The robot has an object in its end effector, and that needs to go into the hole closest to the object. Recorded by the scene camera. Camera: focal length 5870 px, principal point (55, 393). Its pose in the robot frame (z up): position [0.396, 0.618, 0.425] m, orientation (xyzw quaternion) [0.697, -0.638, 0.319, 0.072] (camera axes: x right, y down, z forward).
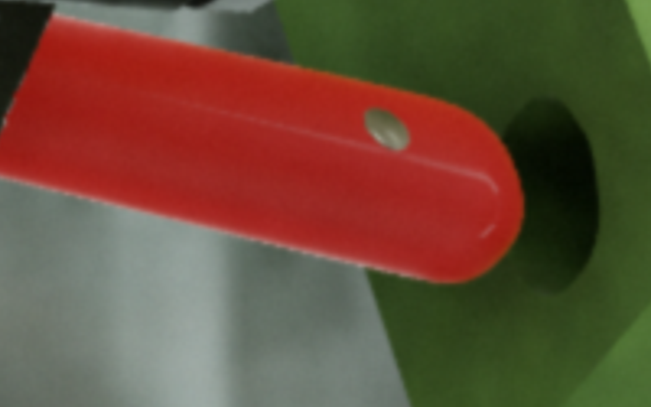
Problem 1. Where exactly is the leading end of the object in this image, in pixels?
(507, 207)
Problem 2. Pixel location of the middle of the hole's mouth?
(546, 195)
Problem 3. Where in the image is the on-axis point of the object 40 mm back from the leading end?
(120, 115)
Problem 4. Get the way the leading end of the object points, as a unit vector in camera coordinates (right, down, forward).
[0.84, 0.17, 0.51]
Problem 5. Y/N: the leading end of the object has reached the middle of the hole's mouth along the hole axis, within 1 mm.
No
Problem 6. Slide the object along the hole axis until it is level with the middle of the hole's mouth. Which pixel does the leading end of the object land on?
(537, 214)
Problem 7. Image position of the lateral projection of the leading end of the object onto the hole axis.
(516, 188)
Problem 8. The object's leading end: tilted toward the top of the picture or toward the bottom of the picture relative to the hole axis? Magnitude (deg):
0°
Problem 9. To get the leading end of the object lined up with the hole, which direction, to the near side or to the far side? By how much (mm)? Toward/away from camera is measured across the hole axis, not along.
Near side, 0.6 mm
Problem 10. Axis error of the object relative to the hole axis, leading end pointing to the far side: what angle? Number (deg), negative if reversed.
0
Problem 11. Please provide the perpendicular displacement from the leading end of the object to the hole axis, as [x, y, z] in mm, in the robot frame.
[1.3, 0.0, 1.3]
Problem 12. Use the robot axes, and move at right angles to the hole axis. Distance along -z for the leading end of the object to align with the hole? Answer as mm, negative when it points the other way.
-1.3
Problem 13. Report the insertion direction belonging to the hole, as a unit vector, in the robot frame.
[0.00, -1.00, 0.00]
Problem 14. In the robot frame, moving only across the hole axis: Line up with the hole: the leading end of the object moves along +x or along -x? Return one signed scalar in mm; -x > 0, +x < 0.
-1.3
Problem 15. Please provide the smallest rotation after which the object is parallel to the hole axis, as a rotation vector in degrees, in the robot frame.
[0, 0, 0]
